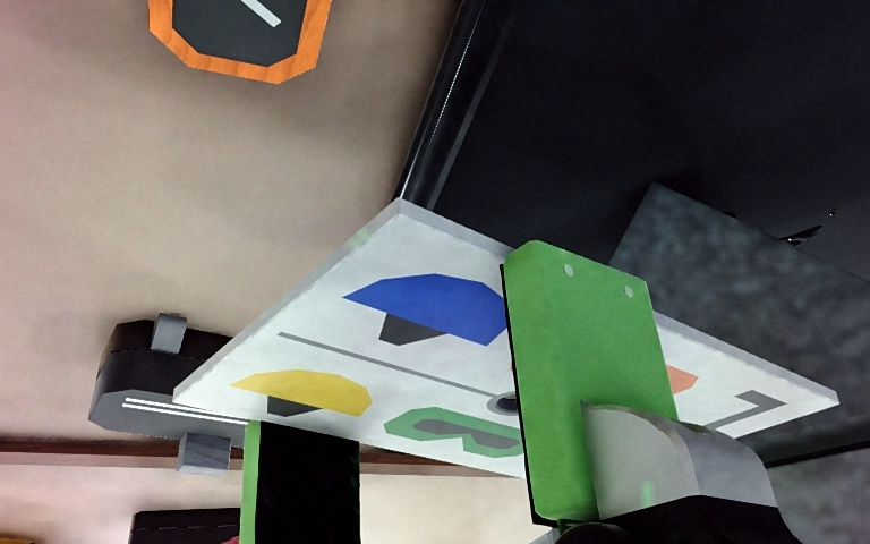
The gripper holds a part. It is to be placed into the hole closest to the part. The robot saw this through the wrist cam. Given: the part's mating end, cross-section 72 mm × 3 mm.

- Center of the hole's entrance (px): (726, 461)
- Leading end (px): (688, 446)
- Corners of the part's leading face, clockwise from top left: (575, 478), (834, 390), (839, 404), (576, 489)
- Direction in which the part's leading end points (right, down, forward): [0.79, 0.31, 0.54]
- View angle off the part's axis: 35.7°

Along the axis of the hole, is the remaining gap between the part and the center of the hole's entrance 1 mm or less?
No
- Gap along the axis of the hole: 3.5 cm
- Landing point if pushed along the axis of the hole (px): (729, 478)
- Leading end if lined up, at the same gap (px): (685, 427)
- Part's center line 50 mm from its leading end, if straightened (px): (604, 381)

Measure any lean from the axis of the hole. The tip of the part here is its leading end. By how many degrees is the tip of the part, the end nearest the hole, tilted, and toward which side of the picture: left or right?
17.6° to the right

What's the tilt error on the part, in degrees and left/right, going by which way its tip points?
17.6° right

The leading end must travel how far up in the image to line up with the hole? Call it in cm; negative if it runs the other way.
0.5

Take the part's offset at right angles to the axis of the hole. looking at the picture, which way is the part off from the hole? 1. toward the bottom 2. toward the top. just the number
1

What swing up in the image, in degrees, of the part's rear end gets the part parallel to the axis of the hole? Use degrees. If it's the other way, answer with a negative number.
0.2

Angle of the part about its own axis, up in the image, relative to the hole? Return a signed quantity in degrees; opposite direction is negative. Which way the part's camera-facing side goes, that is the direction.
-0.9
